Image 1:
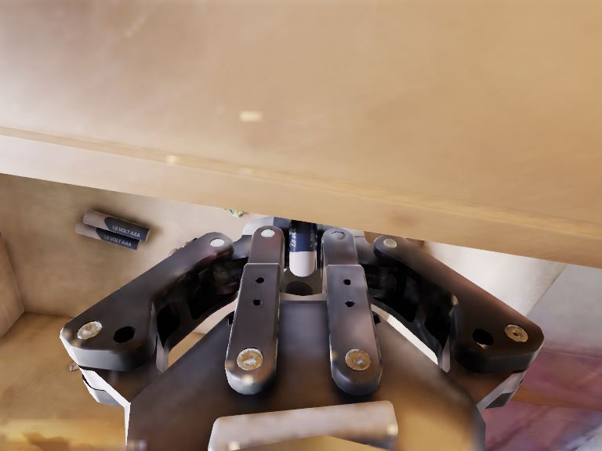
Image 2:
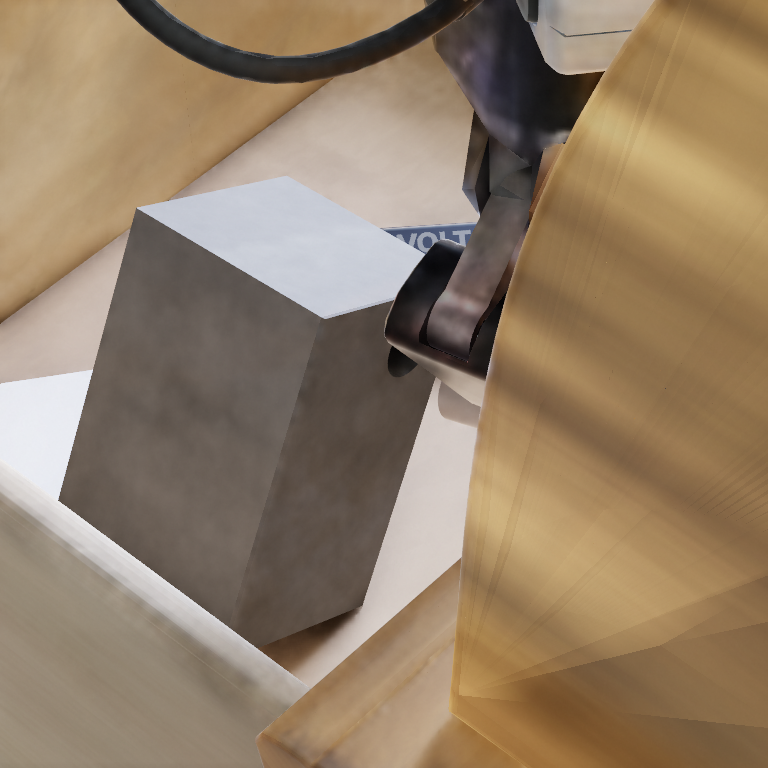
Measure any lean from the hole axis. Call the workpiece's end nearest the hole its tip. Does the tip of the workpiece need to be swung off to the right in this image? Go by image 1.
No.
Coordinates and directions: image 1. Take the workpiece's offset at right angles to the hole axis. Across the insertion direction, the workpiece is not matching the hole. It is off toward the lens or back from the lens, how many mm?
Back from the lens, 6.2 mm.
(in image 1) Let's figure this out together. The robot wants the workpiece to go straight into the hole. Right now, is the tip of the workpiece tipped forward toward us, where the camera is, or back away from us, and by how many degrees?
Back away from us, 10 degrees.
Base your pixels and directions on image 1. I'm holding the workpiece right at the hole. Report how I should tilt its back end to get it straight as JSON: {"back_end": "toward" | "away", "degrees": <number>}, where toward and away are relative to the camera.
{"back_end": "away", "degrees": 10}
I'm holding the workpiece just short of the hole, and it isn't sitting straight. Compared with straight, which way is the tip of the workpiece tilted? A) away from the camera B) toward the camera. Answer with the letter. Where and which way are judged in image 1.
A
